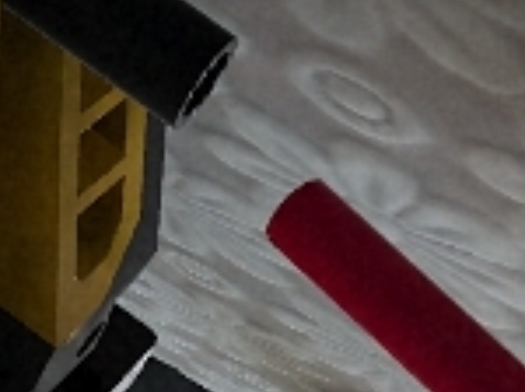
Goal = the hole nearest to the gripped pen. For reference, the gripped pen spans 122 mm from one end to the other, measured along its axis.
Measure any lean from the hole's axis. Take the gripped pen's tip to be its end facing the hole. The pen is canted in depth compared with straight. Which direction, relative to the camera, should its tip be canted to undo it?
Toward the camera
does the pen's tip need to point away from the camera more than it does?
no
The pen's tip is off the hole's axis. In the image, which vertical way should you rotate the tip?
Down
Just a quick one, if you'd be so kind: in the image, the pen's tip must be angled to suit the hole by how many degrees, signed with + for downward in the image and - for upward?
+6°
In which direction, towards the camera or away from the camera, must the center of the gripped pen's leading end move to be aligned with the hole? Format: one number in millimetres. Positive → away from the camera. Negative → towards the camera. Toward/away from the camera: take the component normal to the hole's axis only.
+2
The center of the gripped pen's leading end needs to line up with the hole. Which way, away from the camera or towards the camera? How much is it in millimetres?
2 mm away
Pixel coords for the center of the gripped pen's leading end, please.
(295, 210)
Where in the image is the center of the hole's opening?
(206, 84)
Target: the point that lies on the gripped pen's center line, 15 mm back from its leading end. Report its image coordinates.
(407, 313)
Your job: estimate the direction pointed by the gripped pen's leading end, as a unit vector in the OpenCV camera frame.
[-0.71, -0.65, 0.28]
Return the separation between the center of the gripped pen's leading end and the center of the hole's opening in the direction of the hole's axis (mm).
14
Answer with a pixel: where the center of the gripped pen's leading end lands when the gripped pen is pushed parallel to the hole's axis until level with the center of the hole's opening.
(174, 124)
